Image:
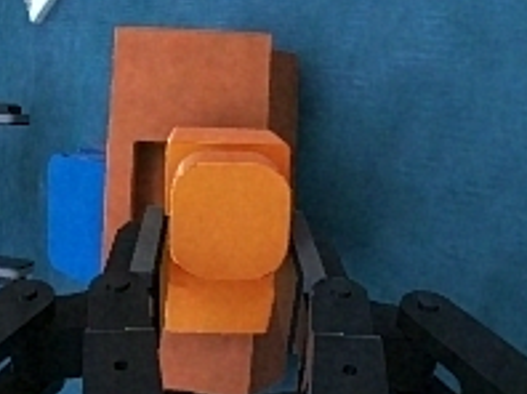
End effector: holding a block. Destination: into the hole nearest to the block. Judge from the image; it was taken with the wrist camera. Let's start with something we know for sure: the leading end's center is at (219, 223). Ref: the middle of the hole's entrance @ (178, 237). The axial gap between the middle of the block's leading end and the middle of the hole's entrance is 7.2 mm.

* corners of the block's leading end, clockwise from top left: (173, 126), (272, 129), (260, 310), (168, 308)

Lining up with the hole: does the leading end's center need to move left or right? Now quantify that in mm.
left, 14 mm

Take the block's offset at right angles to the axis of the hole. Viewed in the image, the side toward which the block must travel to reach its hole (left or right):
Left
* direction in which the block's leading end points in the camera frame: [0.01, -0.08, 1.00]
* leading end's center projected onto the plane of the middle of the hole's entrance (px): (218, 220)

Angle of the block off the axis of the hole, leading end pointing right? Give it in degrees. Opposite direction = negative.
-0.7
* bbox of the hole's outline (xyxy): [125, 140, 233, 330]
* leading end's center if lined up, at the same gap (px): (177, 241)
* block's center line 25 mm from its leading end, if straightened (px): (221, 235)
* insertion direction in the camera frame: [0.02, 0.05, 1.00]

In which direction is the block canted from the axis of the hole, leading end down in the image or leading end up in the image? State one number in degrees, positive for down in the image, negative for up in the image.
-7.6

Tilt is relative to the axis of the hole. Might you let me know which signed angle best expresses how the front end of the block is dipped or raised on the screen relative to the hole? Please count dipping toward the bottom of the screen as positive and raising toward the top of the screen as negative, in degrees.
-7.6°
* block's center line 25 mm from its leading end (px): (222, 246)

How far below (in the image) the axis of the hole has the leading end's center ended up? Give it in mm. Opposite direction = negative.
-6
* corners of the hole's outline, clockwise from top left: (133, 140), (233, 145), (222, 330), (125, 323)
